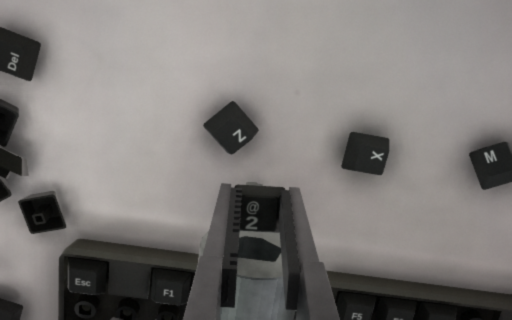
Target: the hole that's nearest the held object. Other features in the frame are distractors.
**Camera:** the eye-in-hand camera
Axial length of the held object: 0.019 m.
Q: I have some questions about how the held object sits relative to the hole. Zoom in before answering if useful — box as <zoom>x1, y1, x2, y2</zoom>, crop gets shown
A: <zoom>200, 160, 330, 290</zoom>
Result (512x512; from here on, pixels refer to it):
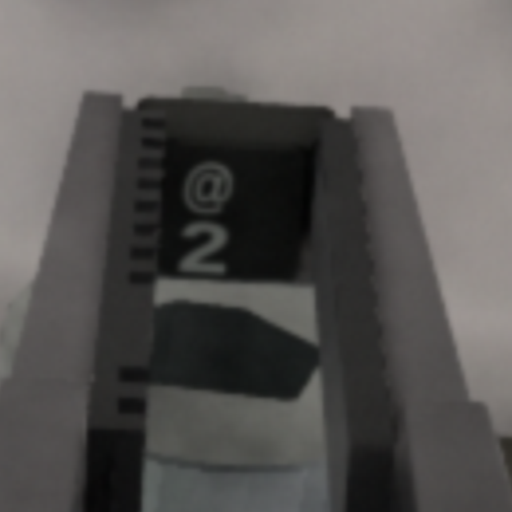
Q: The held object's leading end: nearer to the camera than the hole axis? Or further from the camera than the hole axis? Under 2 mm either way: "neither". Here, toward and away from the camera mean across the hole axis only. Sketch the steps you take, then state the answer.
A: Leading end at (224, 288), hole at (210, 346)
Gap along the axis ≈ 8.2 mm
Pushed straight in, it lands at (212, 364)
Its miss has a component of 17.4 px nearer to the camera
Scale that way ≈ 5.48 px/mm
Offset = 17.4 / 5.48 = 3.2 mm
Answer: nearer
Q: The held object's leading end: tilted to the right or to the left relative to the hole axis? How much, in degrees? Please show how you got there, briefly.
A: Leading end at (224, 288)
10 mm back along its center line: (231, 192)
If it were straight, that would be at (239, 193)
The difference has a component of 8.4 px to the left
At about 10.96 px/mm, that's 8.4 / 10.96 = 0.8 mm
Its tail end leans asin(0.8 / 10) = 5° that way, so its leading end points to the right
Answer: right, 5°
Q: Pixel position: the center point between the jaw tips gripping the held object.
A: (233, 167)
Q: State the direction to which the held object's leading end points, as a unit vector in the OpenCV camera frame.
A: [-0.06, 0.93, 0.37]
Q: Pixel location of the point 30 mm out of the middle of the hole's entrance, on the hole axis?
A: (255, 61)
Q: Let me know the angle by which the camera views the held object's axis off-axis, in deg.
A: 61°
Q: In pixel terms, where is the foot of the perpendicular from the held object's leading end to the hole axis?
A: (221, 271)
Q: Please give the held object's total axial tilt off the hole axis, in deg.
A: 4°
